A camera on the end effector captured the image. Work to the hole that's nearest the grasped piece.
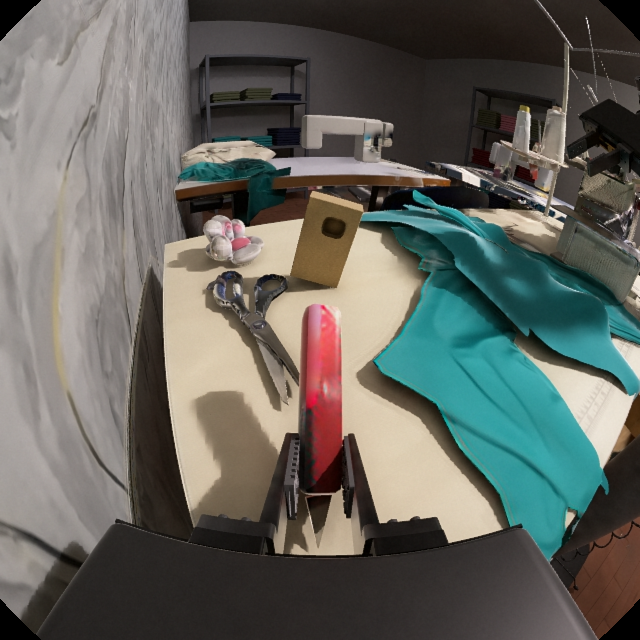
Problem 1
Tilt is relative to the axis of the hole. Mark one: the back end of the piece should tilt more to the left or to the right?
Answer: left

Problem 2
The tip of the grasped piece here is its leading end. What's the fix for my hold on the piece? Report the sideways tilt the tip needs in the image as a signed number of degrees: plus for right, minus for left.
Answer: 7°

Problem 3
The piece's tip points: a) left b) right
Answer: a

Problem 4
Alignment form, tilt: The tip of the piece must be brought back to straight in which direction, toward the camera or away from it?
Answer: The tip must be brought back 27° away from the camera.

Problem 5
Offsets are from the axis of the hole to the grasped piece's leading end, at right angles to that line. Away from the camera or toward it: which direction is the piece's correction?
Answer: Toward the camera.

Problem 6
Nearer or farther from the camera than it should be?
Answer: farther

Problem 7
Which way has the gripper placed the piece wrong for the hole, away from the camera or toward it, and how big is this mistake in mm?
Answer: Away from the camera, 3 mm.
